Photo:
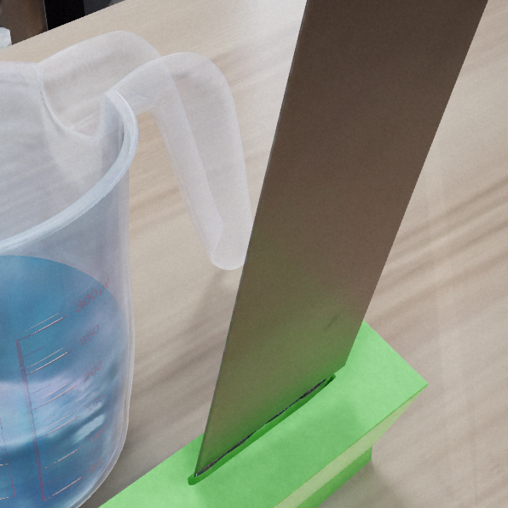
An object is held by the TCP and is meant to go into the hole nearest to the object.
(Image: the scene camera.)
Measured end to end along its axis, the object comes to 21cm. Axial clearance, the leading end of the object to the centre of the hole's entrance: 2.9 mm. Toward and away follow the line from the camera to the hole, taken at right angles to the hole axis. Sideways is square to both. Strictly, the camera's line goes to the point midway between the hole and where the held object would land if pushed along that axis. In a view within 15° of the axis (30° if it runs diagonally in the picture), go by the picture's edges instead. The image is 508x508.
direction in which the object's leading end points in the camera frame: [-0.05, 0.64, 0.76]
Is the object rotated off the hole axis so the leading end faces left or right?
right
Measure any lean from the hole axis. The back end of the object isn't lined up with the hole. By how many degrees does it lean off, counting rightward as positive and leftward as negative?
-10°
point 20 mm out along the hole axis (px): (300, 376)
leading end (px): (271, 420)
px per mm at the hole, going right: 5.0
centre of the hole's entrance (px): (265, 426)
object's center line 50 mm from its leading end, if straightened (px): (376, 275)
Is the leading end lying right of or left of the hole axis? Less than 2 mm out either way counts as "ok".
ok
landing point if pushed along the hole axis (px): (266, 427)
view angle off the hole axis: 36 degrees
